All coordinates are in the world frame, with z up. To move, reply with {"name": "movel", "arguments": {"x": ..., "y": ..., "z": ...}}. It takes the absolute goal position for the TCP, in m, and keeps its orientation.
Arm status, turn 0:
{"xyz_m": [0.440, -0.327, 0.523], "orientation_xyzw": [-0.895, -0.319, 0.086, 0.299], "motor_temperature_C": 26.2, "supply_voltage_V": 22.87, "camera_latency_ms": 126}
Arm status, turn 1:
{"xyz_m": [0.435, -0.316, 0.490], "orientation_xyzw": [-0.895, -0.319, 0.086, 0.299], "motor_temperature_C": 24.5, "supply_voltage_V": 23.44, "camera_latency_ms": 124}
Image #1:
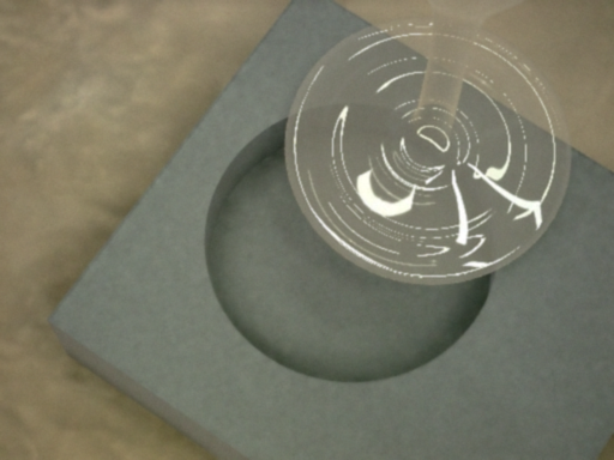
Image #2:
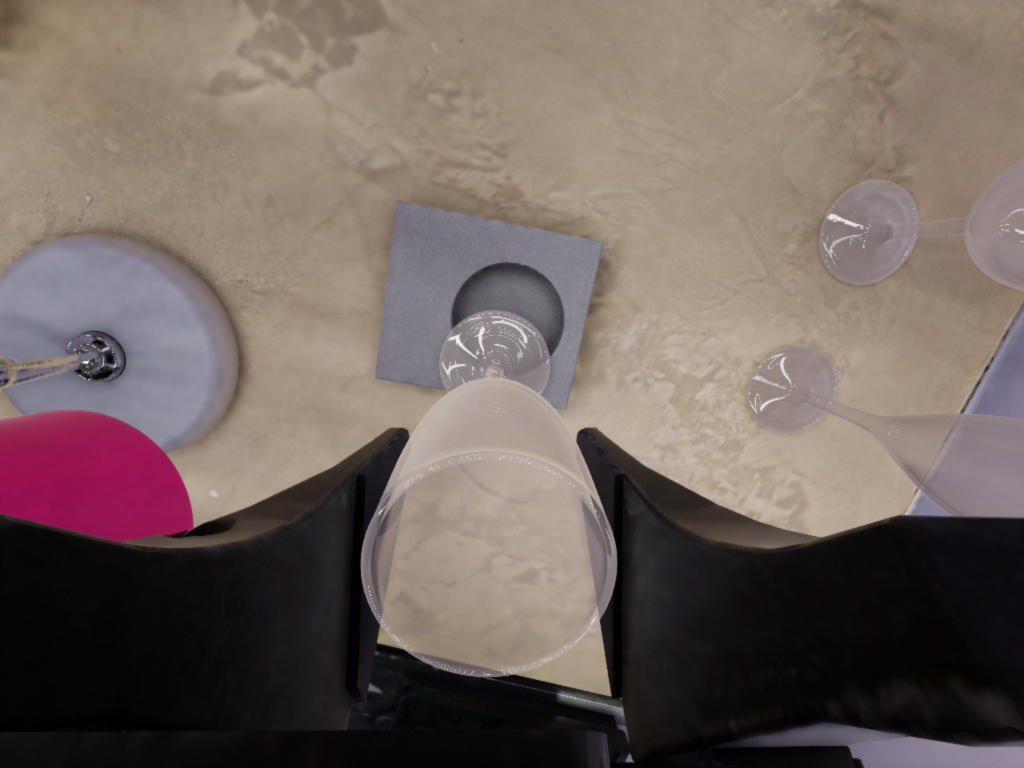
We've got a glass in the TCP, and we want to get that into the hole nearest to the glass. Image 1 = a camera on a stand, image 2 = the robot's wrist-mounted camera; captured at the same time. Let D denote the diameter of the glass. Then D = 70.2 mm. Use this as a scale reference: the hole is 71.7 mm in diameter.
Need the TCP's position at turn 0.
[0.440, -0.327, 0.523]
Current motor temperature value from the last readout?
24.5 C
